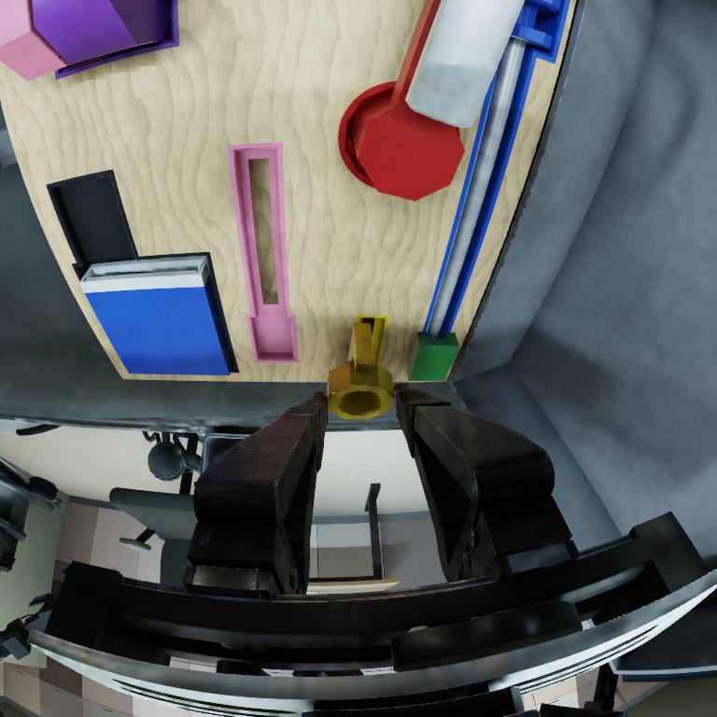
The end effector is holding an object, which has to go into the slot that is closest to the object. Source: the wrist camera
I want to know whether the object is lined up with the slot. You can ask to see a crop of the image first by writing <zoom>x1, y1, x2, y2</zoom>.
<zoom>290, 290, 440, 440</zoom>
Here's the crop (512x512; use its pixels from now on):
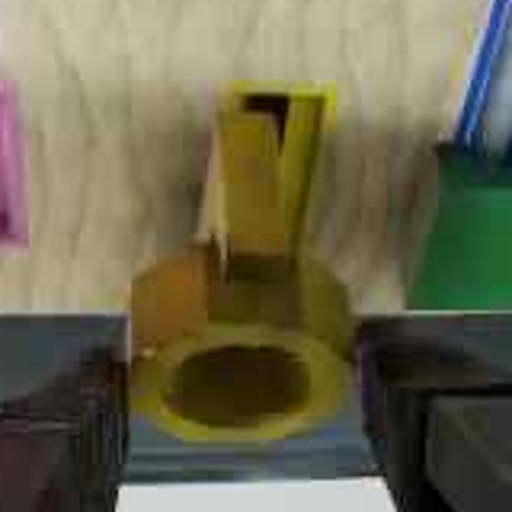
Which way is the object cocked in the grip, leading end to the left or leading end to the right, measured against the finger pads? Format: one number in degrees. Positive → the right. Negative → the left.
0
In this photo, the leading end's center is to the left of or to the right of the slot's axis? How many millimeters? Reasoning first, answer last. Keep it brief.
Leading end at [227, 206], slot at [268, 201]
Gap along the axis ≈ 0.7 mm
Pushed straight in, it lands at [227, 202]
Its miss has a component of 40.3 px to the left
Scale that way ≈ 7.62 px/mm
Offset = 40.3 / 7.62 = 5.3 mm
So: 5.3 mm left
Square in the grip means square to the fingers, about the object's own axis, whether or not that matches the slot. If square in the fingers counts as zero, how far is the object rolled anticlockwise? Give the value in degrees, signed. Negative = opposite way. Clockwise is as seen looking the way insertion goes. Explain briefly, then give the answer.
Across its leading end, its midline runs from [201, 205] to [254, 208]
Square in the fingers, that would run from [201, 208] to [254, 205]
So it's rolled about 9° clockwise
So: -9
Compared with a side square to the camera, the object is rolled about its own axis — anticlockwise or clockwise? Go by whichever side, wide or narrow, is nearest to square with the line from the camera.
clockwise
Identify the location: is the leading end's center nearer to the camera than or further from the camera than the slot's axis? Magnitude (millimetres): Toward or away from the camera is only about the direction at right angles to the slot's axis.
0.4 mm nearer
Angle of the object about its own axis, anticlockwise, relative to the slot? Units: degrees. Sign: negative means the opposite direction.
-3
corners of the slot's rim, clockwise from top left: [245, 95], [323, 97], [287, 289], [220, 289]
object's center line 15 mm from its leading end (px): [234, 299]
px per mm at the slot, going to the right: 7.6
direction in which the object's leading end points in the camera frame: [-0.05, -0.78, 0.63]
